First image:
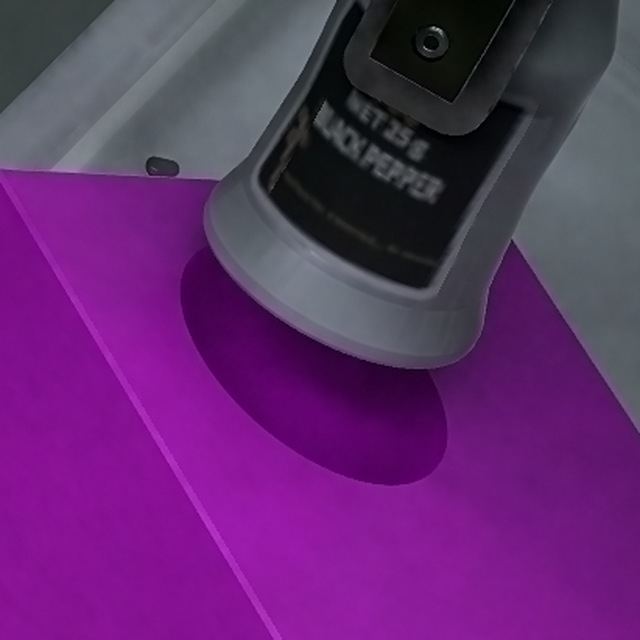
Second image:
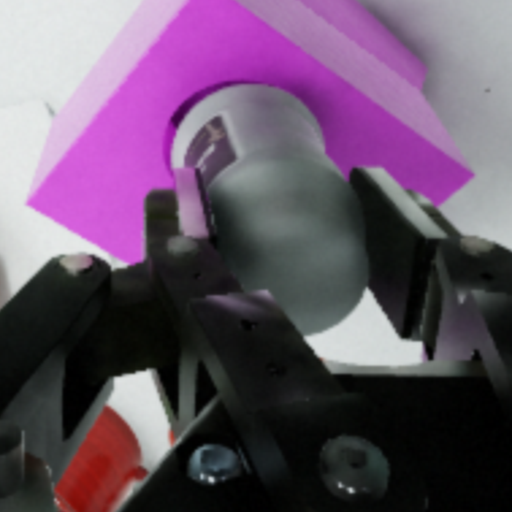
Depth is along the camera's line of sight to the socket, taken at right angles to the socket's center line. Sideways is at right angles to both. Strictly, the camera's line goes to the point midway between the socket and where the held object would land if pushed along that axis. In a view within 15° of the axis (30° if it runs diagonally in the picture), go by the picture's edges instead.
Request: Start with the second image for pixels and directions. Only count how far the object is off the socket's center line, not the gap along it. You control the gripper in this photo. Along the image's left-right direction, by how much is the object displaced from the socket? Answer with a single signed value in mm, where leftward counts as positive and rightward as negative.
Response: -2.2 mm
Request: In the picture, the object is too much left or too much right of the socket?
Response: Too much right
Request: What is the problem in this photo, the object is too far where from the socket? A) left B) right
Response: B
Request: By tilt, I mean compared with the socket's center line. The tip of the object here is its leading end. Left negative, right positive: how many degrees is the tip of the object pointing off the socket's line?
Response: -5°
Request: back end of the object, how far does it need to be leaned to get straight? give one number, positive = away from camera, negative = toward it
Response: +10°
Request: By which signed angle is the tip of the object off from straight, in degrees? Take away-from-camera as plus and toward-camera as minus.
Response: +10°
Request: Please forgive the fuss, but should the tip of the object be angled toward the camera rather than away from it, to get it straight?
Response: Yes
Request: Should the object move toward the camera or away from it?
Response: away
